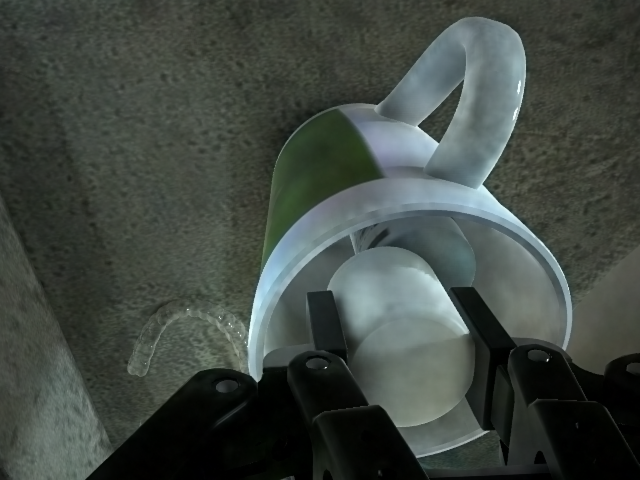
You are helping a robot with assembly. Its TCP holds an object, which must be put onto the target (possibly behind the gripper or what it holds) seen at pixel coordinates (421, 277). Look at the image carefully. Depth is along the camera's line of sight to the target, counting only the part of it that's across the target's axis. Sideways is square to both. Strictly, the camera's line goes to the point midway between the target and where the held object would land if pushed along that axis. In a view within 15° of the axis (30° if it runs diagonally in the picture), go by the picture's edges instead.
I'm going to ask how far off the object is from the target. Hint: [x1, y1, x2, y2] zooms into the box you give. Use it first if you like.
[220, 190, 510, 480]
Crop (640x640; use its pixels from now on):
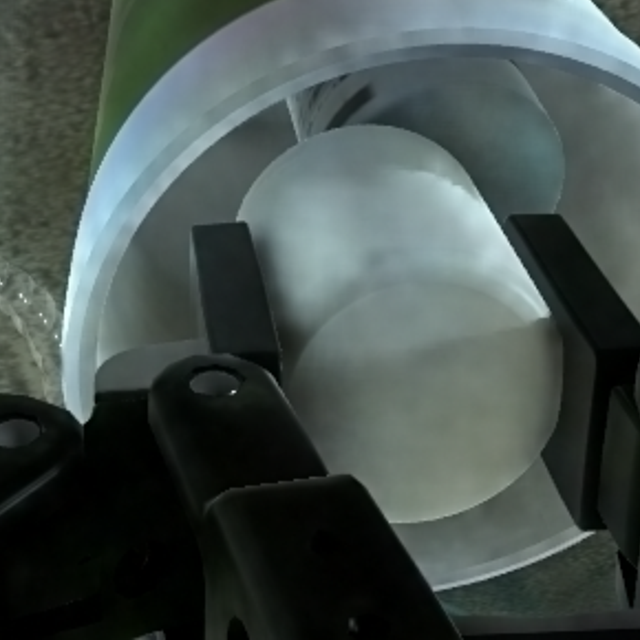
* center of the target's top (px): (443, 193)
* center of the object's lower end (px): (358, 242)
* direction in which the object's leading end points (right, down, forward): [-0.06, -0.33, 0.94]
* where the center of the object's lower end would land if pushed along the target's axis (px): (351, 222)
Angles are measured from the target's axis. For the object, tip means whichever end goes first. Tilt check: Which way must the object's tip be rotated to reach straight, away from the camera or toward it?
The tip must be rotated 11.0° toward the camera.
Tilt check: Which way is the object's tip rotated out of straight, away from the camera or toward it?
The tip is rotated 11.0° away from the camera.
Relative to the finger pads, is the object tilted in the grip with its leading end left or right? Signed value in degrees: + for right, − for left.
0.5
